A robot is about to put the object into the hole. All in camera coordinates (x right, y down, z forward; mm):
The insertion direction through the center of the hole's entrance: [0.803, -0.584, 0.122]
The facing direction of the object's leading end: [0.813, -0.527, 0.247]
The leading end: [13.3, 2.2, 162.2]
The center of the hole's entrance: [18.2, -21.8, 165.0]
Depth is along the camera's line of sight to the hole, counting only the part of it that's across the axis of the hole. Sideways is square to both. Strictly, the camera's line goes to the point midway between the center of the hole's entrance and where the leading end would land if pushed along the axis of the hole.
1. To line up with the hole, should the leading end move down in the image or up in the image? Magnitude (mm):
up, 16.5 mm
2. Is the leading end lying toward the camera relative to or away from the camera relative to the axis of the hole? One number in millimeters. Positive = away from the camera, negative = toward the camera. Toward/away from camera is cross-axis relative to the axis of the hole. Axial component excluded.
-0.5
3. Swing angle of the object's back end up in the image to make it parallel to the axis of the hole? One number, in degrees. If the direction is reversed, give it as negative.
-3
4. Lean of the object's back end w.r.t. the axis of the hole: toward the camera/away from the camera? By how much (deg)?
toward, 7°
